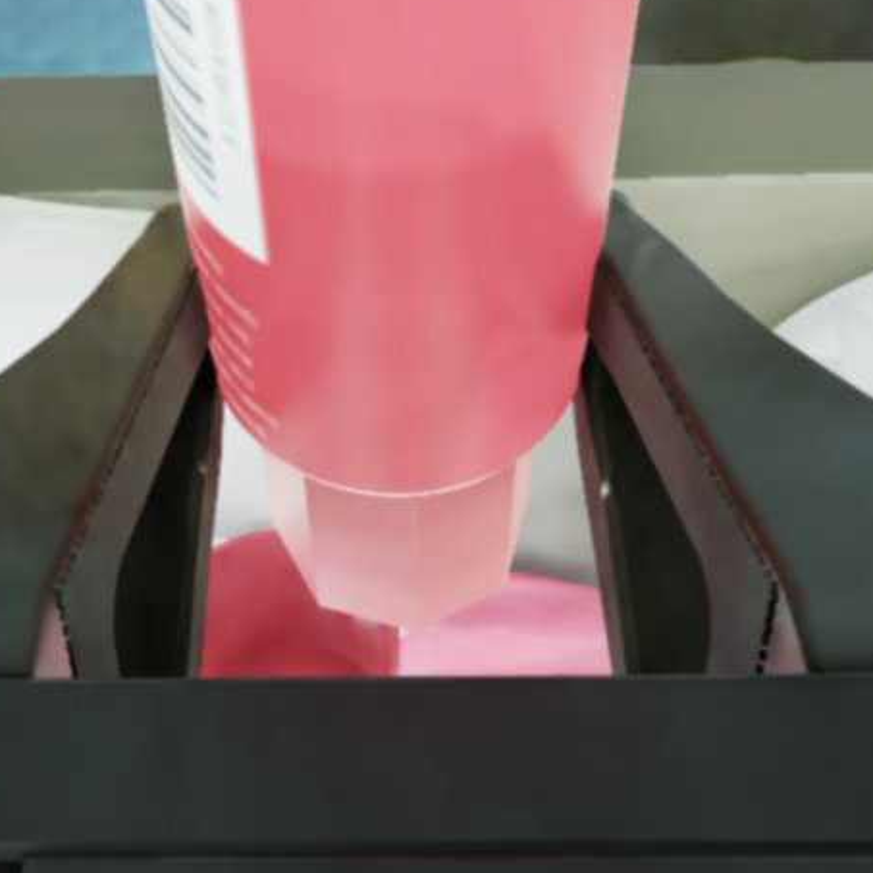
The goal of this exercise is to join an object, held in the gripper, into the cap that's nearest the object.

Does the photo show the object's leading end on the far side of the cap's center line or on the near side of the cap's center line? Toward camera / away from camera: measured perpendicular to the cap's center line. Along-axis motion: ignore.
near side
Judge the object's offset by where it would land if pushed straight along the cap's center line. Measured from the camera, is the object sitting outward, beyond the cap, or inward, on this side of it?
Inward
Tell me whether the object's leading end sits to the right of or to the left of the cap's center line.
right
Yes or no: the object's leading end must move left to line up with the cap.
yes
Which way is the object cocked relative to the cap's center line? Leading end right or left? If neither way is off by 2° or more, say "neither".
neither
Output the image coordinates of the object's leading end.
[400, 512]
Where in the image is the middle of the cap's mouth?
[274, 643]
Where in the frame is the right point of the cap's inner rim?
[392, 628]
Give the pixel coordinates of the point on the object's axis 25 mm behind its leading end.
[397, 395]
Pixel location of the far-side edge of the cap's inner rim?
[264, 536]
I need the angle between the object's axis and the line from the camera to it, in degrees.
27.4
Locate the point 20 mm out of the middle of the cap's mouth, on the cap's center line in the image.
[261, 577]
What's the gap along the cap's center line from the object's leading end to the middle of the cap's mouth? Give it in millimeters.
44 mm
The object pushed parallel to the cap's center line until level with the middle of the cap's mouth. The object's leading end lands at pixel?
[408, 670]
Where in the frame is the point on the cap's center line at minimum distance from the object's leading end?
[242, 483]
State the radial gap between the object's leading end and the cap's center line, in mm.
18
